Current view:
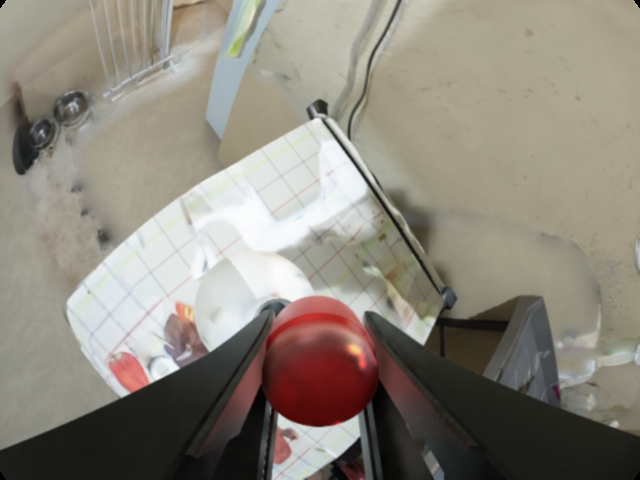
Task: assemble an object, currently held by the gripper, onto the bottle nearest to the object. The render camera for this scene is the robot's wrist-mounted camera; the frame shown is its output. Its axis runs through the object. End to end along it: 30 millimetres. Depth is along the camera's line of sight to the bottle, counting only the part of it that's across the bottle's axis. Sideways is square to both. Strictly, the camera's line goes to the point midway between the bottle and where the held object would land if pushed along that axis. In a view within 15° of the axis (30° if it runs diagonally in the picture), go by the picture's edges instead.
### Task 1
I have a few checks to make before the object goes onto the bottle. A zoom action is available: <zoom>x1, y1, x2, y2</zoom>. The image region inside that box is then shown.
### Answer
<zoom>210, 200, 490, 480</zoom>
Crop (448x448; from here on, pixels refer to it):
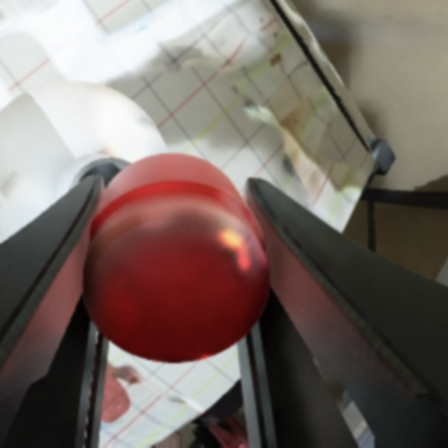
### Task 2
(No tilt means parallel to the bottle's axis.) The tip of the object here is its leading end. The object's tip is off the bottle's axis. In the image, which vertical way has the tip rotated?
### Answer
Up
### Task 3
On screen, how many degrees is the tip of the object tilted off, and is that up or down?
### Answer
18.0°, up
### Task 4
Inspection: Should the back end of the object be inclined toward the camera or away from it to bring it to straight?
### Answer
The back end should be inclined 16.1° away from the camera.
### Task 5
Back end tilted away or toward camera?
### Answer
toward
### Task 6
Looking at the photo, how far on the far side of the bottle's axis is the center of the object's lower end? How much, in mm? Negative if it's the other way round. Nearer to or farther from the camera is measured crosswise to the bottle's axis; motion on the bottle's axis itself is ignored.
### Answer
2.5
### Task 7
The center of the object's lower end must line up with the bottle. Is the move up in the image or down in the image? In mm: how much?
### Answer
down, 1.8 mm
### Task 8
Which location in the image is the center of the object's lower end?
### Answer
(171, 221)
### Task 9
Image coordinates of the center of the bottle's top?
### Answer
(110, 199)
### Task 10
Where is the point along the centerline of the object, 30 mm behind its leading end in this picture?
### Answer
(178, 298)
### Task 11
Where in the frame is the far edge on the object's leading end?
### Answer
(229, 254)
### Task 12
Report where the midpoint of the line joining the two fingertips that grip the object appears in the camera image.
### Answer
(171, 207)
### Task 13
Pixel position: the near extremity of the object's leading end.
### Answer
(109, 183)
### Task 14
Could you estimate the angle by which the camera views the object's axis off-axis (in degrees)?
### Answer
20.3°
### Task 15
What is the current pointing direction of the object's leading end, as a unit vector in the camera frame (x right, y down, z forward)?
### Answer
[-0.04, 0.01, 1.00]
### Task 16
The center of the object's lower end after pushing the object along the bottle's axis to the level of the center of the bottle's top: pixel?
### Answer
(121, 198)
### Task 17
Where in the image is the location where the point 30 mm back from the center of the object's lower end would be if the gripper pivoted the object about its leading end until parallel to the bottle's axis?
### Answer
(263, 259)
